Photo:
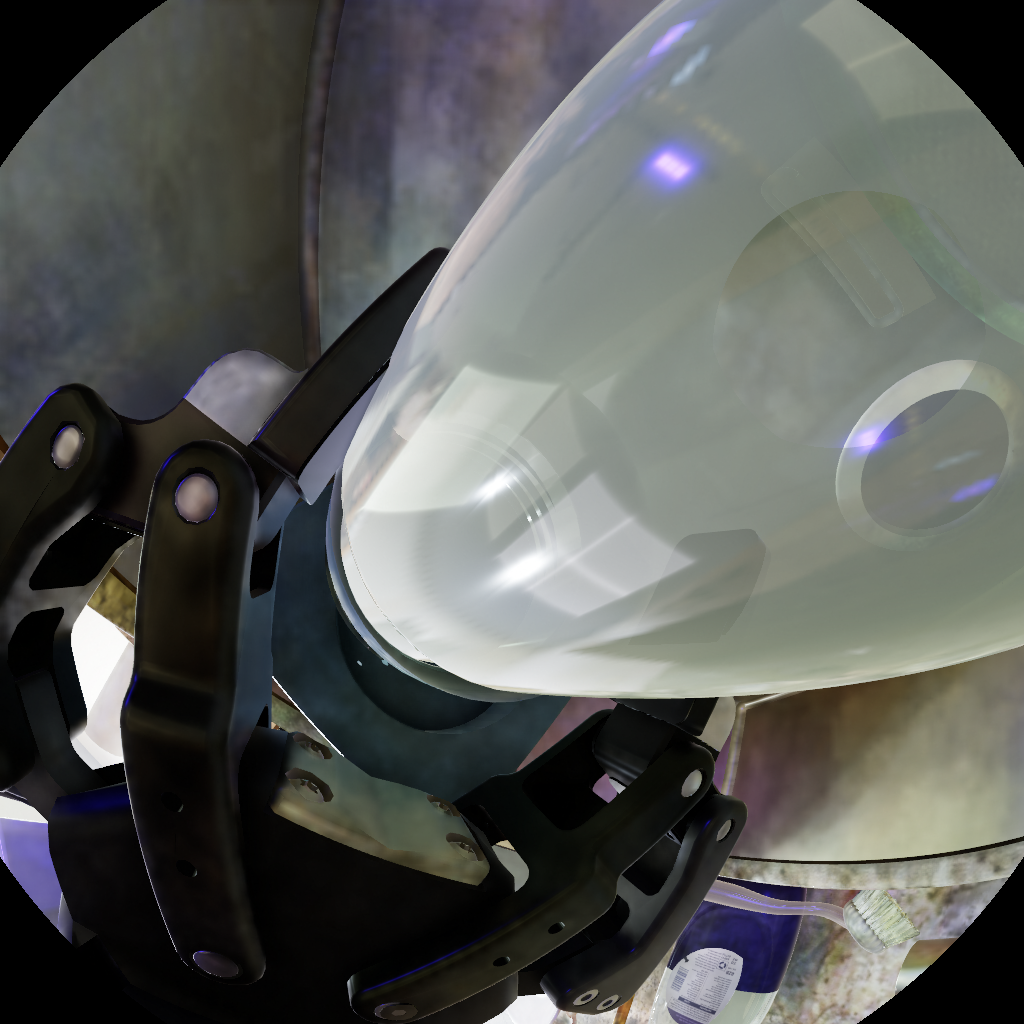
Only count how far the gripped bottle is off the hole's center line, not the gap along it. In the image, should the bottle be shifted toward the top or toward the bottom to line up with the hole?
Toward the bottom
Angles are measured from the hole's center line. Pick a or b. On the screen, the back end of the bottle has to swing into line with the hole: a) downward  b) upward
b
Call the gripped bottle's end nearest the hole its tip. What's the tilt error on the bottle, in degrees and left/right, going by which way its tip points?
2.5° left
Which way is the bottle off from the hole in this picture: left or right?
left
